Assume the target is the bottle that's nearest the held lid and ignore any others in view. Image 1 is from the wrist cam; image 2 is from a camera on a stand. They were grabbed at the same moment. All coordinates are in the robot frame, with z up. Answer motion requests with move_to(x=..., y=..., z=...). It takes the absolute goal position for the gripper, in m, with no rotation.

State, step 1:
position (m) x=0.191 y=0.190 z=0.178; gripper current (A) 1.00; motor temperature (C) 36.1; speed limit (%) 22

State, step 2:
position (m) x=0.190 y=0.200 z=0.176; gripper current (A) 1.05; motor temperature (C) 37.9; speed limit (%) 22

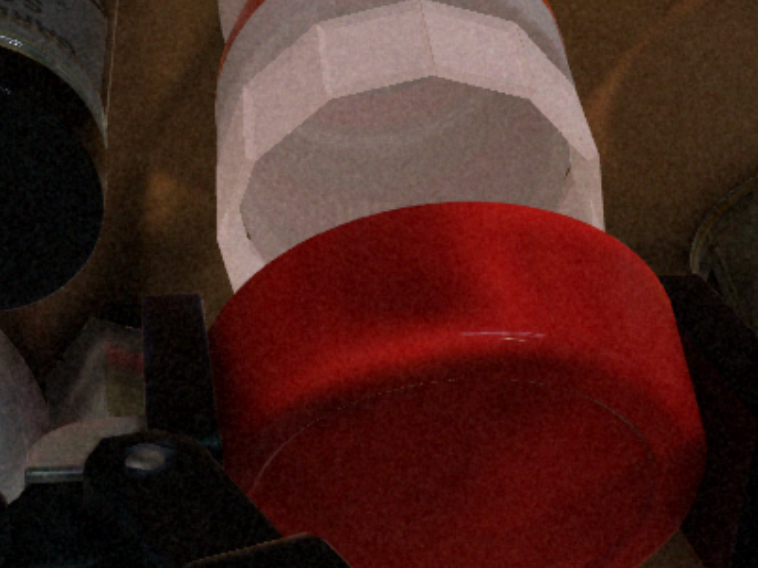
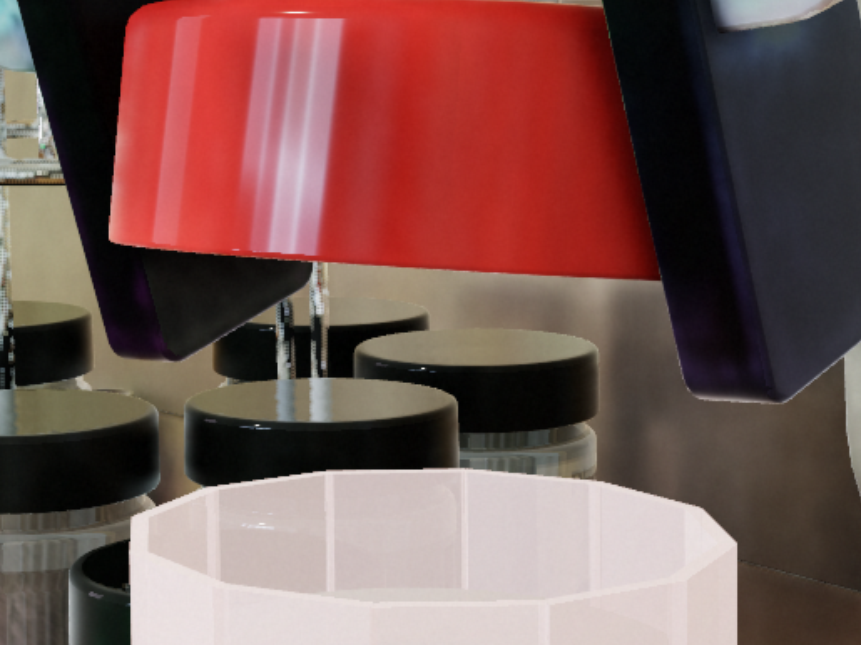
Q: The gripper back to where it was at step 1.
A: move_to(x=0.191, y=0.190, z=0.178)

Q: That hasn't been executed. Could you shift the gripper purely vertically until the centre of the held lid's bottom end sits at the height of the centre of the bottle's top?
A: move_to(x=0.190, y=0.200, z=0.155)
